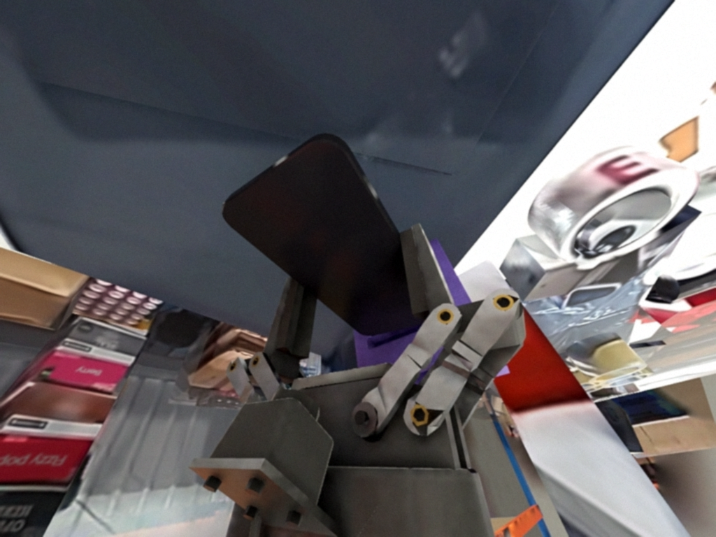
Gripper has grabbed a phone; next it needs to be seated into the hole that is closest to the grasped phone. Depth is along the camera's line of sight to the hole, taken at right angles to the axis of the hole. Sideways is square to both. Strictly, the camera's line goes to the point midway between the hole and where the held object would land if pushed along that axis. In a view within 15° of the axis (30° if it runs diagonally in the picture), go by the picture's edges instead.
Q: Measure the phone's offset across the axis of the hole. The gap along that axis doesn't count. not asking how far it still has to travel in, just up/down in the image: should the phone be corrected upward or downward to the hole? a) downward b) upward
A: a
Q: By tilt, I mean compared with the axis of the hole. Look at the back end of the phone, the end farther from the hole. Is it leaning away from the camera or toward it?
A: Away
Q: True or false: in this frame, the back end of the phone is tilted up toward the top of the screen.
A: True
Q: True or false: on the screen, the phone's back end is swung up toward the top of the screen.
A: True
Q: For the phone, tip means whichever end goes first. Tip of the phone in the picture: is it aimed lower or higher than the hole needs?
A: lower
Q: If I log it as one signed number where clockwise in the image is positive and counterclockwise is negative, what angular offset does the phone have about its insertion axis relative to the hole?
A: 7.9°
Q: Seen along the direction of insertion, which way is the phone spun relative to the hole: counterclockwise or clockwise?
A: It's spun clockwise.
